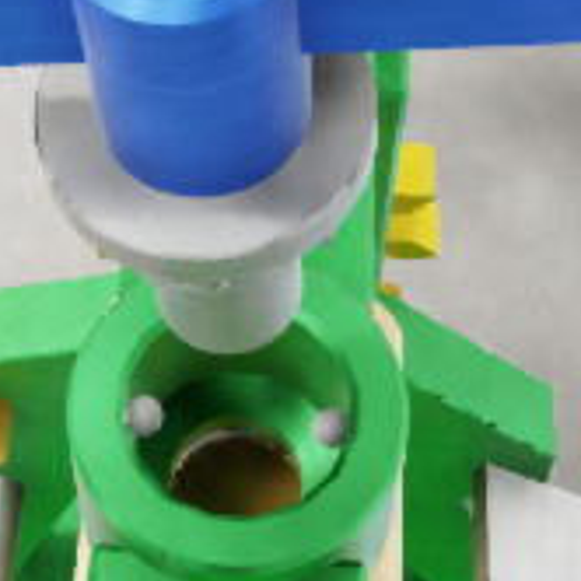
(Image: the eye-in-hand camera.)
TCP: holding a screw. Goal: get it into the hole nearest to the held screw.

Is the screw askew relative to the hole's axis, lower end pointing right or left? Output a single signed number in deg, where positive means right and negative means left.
4
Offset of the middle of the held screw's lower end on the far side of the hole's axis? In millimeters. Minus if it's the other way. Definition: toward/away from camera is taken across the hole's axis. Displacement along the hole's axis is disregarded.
3.3
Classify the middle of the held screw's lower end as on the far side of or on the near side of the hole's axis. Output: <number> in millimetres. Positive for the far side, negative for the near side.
3.3
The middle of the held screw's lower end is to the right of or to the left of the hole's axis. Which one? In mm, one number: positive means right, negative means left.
-0.8
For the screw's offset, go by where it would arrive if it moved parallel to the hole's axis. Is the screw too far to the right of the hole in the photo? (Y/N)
N
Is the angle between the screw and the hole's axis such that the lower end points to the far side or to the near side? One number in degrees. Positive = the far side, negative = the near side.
2
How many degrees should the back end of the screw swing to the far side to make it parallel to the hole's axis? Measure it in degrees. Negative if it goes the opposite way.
2
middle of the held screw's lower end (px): (230, 293)
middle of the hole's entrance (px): (237, 403)
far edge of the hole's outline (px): (239, 298)
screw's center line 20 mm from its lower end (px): (214, 175)
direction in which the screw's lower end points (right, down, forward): [0.08, 0.58, 0.81]
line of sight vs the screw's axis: 26°
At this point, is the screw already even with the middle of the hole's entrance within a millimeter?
no
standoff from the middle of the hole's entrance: 14.3 mm
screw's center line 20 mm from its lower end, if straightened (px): (232, 168)
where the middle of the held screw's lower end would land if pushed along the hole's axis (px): (228, 368)
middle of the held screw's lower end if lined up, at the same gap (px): (239, 330)
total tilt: 4°
